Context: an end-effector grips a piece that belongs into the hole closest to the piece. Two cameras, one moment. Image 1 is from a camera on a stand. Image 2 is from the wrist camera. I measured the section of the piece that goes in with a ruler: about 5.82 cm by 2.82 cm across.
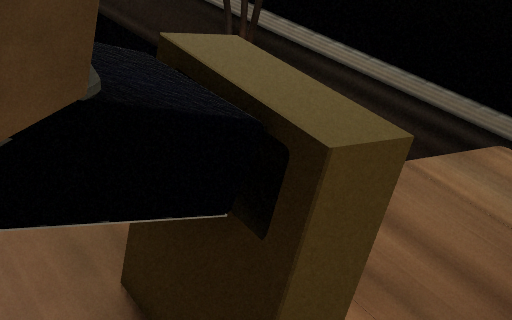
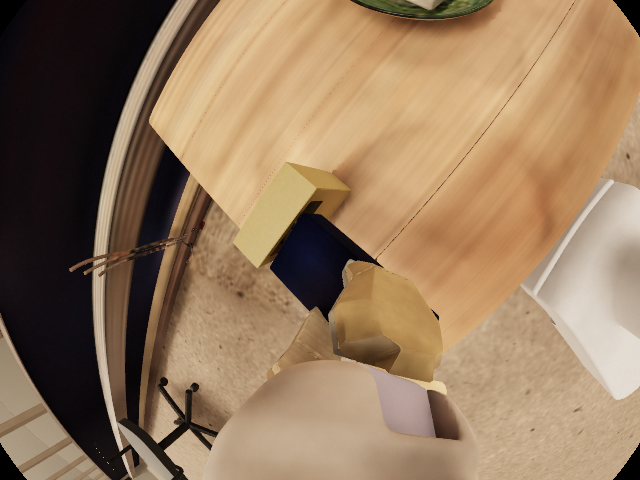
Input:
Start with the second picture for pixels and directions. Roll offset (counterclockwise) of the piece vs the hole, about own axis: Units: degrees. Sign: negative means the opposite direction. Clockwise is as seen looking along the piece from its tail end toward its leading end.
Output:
1
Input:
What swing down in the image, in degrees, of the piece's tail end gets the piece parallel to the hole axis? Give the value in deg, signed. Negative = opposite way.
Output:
0
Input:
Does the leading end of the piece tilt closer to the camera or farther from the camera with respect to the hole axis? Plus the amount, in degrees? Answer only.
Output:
Farther, 13°
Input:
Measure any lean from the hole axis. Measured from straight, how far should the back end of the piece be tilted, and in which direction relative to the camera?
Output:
13°, away from the camera
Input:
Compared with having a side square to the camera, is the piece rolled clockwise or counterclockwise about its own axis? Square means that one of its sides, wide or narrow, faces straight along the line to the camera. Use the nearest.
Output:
Counterclockwise
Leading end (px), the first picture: [188, 127]
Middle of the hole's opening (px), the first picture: [215, 147]
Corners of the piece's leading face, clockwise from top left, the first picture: [148, 52], [270, 125], [234, 214], [123, 129]
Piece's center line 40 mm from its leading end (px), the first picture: [68, 115]
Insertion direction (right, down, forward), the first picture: [0.77, -0.11, 0.63]
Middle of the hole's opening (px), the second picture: [296, 228]
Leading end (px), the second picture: [293, 240]
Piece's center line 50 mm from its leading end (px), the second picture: [336, 281]
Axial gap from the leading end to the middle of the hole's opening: 5.3 mm
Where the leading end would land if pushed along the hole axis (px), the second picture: [289, 236]
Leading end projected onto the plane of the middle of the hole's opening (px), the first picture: [202, 126]
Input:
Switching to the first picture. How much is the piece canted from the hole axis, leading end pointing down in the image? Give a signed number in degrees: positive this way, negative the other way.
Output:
8
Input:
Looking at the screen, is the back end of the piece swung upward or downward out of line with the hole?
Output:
upward
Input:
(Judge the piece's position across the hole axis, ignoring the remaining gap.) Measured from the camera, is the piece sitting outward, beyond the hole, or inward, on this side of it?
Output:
Outward
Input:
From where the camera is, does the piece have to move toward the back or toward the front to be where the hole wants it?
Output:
front
